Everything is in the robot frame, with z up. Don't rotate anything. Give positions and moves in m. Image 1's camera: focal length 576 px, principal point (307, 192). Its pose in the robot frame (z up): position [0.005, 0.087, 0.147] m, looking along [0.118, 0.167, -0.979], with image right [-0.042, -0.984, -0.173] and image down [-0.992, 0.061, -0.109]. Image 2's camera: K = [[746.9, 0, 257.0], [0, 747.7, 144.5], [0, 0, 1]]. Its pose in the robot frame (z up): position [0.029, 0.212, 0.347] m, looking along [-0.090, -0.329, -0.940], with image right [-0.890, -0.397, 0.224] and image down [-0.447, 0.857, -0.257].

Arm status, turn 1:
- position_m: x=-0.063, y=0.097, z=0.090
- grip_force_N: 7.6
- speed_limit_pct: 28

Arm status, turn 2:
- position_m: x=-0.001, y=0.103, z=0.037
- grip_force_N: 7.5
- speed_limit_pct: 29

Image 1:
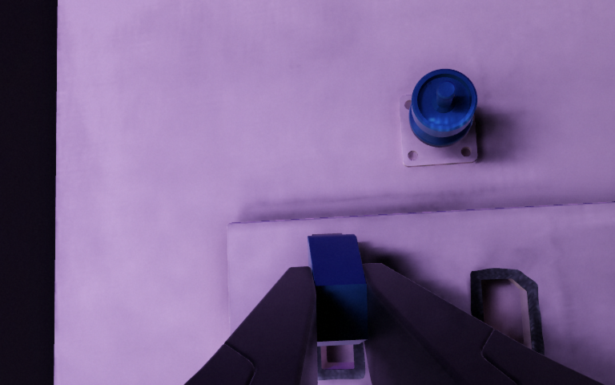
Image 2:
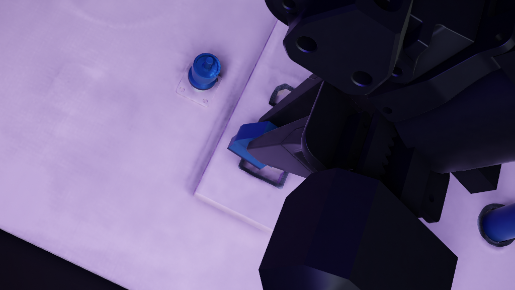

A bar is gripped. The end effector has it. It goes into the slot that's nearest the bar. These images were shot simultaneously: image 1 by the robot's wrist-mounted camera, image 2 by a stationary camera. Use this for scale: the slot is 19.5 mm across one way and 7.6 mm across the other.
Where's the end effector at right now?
x=-0.001, y=0.103, z=0.037

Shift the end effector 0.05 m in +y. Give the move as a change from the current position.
x=0.000, y=0.050, z=0.000
